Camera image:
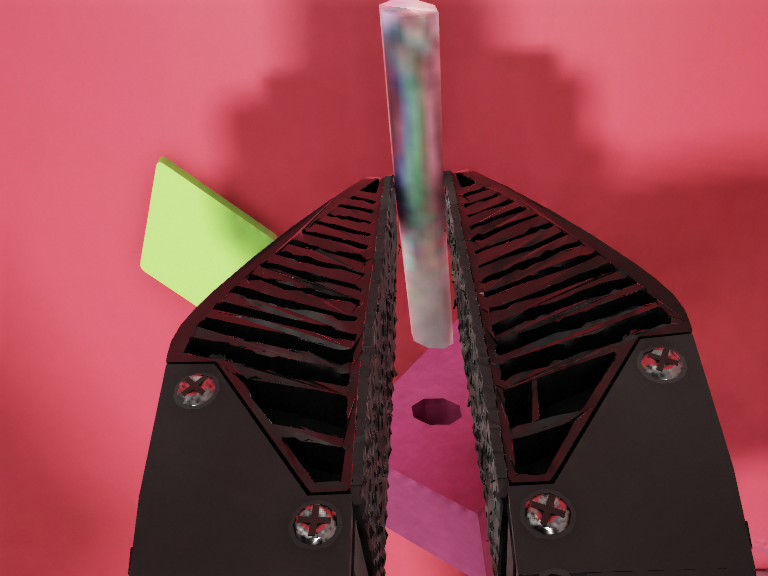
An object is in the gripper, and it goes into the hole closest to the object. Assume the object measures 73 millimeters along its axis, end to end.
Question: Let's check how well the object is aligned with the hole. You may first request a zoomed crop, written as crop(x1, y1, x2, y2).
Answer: crop(320, 180, 640, 500)
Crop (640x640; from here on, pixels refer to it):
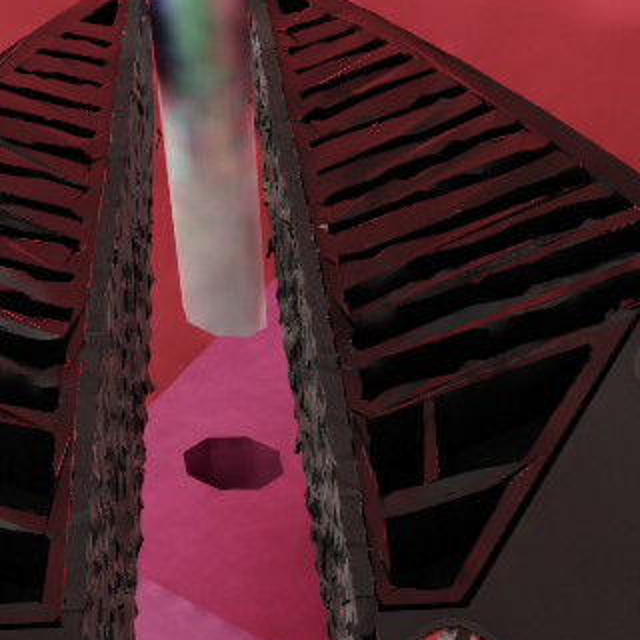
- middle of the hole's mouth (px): [233, 462]
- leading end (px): [224, 316]
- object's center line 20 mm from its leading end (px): [214, 178]
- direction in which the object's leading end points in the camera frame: [0.09, 0.70, 0.71]
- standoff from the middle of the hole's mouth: 27.4 mm
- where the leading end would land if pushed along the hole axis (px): [252, 495]
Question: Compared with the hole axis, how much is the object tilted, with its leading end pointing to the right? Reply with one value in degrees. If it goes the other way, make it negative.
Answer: -3
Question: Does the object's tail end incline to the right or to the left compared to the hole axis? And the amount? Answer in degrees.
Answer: right, 3°
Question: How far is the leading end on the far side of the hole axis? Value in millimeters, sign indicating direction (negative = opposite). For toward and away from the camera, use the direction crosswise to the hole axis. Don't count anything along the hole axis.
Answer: -5.4
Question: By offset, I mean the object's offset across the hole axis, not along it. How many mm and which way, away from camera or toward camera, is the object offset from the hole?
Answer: 5.4 mm toward the camera.
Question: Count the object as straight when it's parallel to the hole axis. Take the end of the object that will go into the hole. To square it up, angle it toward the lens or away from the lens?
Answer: Toward the lens
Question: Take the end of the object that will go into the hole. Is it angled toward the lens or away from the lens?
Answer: Away from the lens
